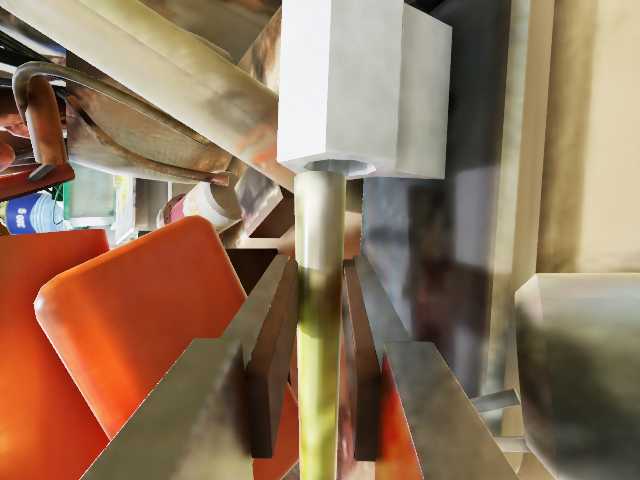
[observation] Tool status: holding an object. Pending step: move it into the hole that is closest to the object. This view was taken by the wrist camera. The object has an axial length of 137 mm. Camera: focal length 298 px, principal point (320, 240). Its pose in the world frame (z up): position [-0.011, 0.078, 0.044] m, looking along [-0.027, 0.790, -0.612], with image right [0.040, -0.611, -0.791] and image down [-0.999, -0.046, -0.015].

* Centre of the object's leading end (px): (320, 177)
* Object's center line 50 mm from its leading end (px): (318, 360)
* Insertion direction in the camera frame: [0.04, -1.00, -0.03]
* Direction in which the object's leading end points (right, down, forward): [0.01, -1.00, 0.03]
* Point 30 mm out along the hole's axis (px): (335, 280)
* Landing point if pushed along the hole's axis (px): (320, 170)
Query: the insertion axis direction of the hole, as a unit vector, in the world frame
[1.00, 0.00, 0.00]
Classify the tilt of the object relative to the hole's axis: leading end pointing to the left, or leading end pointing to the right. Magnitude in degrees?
Left, 2 degrees
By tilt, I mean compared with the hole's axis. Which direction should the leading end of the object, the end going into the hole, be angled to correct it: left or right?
right
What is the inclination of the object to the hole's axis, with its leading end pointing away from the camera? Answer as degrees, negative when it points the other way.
3
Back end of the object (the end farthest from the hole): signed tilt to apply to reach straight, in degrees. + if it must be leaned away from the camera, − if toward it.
3°
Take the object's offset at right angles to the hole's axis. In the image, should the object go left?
No
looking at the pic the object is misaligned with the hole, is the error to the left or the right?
to the left
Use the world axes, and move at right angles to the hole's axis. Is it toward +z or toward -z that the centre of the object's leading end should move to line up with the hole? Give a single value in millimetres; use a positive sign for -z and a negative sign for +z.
2
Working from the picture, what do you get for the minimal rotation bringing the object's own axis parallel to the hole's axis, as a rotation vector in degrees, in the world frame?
[0, 0, -4]
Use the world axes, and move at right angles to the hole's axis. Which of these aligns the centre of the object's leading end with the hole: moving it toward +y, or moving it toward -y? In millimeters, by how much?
-y, 5 mm
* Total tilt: 4 degrees
